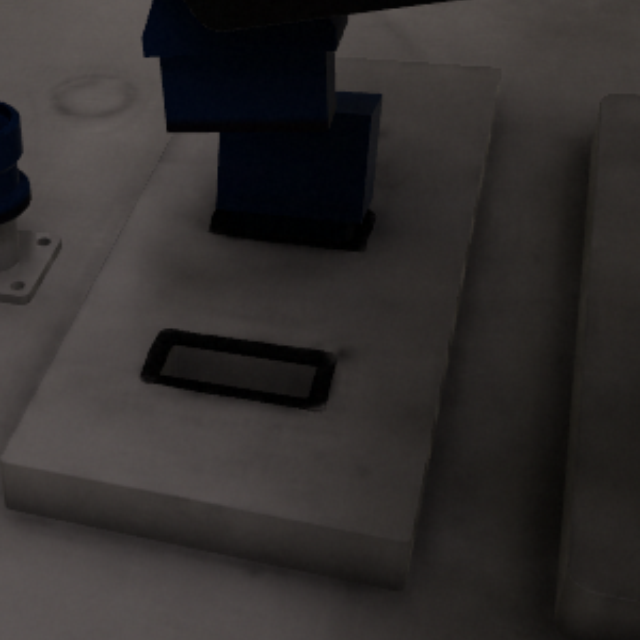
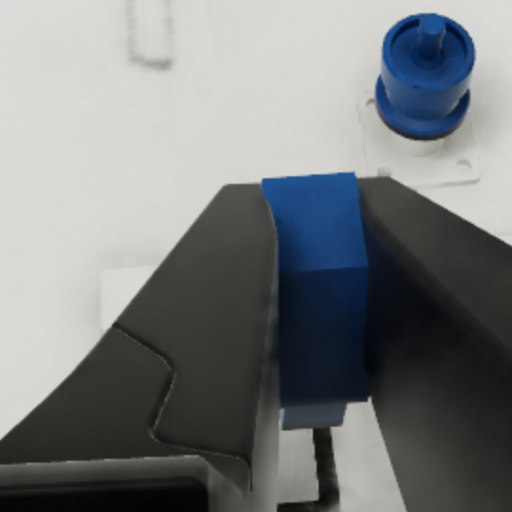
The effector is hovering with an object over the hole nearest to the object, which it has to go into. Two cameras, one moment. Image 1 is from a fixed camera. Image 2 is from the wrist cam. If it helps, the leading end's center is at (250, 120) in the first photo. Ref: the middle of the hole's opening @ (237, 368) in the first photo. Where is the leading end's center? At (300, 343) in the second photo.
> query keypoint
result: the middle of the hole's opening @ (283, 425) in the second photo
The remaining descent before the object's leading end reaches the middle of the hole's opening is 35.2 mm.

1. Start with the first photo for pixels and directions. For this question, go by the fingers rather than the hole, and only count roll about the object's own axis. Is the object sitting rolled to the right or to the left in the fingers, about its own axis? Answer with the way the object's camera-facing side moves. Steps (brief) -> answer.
Across its leading end, its midline runs from (173, 121) to (332, 119)
Square in the fingers, that would run from (173, 120) to (331, 120)
So it's rolled about 2° to the right
=> Right
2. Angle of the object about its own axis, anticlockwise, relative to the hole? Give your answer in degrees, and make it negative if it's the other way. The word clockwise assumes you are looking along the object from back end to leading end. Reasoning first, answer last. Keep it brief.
Across its leading end, its midline runs from (173, 121) to (332, 119)
Matched to the hole, that would run from (173, 120) to (331, 120)
So it's rolled about 2° anticlockwise
=> 2
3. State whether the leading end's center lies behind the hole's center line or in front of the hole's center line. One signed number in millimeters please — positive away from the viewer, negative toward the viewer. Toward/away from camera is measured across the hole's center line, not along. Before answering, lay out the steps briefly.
The first photo: leading end at (250, 120), hole at (237, 368)
The second photo: leading end at (300, 343), hole at (283, 425)
Let g be the gap along the axis, d the offset away from the first photo's camera, and s the offset to the right in the first photo
s ≈ 0.9 mm
In the first photo it looks 28.8 mm out along the axis: 0.77 g + 0.64 d = 28.8
In the second photo it looks 2.7 mm across the axis (right is positive): 0.98 d + 0.2 s = 2.7
Solving: g = 35.3 mm, d = 2.6 mm
=> 2.6
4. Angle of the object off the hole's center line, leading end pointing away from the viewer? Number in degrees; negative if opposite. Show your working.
Leading end at (250, 120)
10 mm back along its center line: (245, 38)
If it were straight, that would be at (252, 41)
The difference has a component of 3.9 px away from the viewer
At about 3.98 px/mm, that's 3.9 / 3.98 = 1.0 mm
Its back end leans asin(1.0 / 10) = 6° that way, so its leading end points toward the viewer
=> -6
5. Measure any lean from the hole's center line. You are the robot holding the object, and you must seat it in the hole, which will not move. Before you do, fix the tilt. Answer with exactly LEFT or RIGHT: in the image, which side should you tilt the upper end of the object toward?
RIGHT
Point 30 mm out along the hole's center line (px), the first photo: (241, 171)
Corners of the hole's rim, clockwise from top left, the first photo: (172, 339), (318, 362), (307, 399), (157, 374)
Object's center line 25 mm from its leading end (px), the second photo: (314, 229)
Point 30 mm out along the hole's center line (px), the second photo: (276, 357)
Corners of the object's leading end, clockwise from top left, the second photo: (261, 269), (316, 264), (342, 426), (281, 431)
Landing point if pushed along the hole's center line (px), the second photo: (304, 426)
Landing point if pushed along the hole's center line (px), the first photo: (245, 356)
